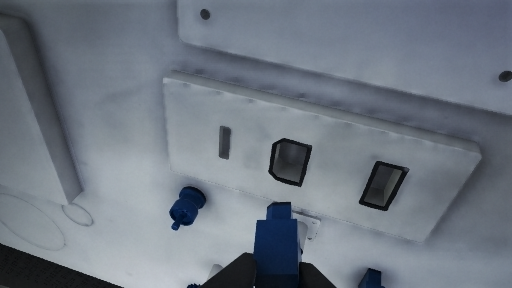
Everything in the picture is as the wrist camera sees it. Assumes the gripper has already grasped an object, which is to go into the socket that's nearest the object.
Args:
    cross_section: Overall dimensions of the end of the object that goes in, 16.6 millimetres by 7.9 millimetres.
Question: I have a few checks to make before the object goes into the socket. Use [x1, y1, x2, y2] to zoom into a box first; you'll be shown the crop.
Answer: [120, 28, 380, 288]
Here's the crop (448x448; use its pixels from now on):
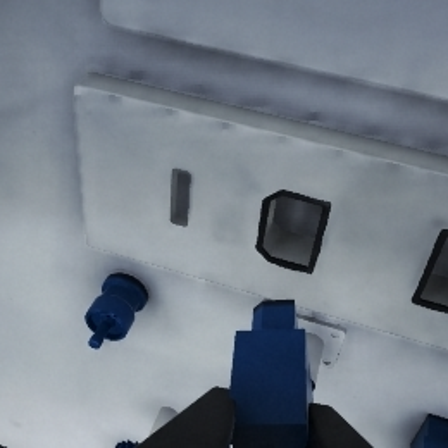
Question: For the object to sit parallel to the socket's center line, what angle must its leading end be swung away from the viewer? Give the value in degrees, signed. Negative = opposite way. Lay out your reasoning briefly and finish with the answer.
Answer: If it were straight, the object would be seen about 51° from end-on
It's seen about 50° from end-on
Its tail end leans 51 - 50 = 1° toward the viewer, so its leading end points away from the viewer
Answer: -1
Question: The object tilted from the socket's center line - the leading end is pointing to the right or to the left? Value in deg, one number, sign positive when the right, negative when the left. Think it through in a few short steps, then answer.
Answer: Leading end at [277, 329]
20 mm back along its center line: [274, 423]
If it were straight, that would be at [250, 419]
The difference has a component of 24.1 px to the right
At about 6.06 px/mm, that's 24.1 / 6.06 = 4.0 mm
Its tail end leans asin(4.0 / 20) = 12° that way, so its leading end points to the left
Answer: -12
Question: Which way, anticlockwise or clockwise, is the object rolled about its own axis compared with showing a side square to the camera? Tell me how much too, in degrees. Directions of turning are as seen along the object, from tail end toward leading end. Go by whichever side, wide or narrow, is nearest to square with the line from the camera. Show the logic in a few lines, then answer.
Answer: Across its leading end, its midline runs from [257, 330] to [298, 329]
Square to the camera, that would run from [257, 328] to [298, 330]
So it's rolled about 7° anticlockwise
Answer: 7° anticlockwise
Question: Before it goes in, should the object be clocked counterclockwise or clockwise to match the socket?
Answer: clockwise
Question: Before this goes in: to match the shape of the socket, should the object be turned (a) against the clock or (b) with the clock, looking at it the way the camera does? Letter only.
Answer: b
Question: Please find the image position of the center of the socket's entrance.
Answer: [290, 232]
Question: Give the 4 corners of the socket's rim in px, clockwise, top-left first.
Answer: [271, 192], [323, 206], [307, 268], [260, 255]
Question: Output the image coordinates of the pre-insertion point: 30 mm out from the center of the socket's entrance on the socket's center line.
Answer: [257, 329]
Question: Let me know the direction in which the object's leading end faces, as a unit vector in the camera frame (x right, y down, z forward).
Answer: [0.08, -0.61, 0.79]
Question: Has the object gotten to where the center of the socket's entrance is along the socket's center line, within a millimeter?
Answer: no
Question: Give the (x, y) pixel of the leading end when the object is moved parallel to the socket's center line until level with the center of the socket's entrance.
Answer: [306, 234]
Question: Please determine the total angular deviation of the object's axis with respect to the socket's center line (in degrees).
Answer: 12
